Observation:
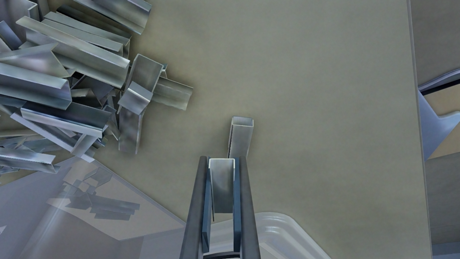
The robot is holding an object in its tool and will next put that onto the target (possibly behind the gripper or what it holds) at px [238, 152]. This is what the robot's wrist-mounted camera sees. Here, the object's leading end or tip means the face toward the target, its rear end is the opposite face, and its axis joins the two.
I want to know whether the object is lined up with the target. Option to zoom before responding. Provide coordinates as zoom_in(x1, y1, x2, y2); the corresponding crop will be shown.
zoom_in(120, 80, 290, 250)
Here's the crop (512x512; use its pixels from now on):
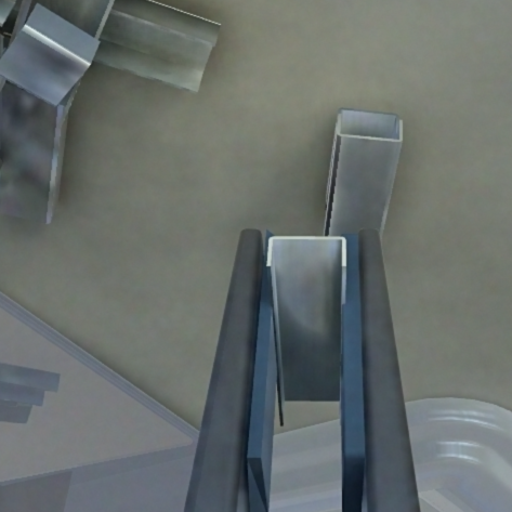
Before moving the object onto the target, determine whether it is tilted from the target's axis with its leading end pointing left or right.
Left
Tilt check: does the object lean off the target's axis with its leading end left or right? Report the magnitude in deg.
3° left
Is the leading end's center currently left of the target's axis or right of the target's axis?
Left
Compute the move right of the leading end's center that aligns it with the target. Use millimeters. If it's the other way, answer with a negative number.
7.7
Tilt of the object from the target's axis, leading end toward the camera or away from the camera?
Away
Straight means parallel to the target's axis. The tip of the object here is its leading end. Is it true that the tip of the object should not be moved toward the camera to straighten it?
No
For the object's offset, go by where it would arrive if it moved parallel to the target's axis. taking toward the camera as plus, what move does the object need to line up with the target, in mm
-1.6 mm
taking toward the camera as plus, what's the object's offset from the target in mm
+1.6 mm
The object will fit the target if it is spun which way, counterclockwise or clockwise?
clockwise
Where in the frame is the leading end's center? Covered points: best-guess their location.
(310, 326)
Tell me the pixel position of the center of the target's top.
(356, 219)
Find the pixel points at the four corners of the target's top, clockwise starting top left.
(335, 135), (403, 141), (372, 287), (317, 282)
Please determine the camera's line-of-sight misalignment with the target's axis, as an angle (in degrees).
51
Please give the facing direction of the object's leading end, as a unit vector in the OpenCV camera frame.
[0.00, -0.67, 0.74]
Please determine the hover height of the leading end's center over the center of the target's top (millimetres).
27.7
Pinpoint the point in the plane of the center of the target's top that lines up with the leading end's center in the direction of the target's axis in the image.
(319, 212)
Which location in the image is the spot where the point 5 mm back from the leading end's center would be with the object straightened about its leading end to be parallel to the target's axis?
(307, 350)
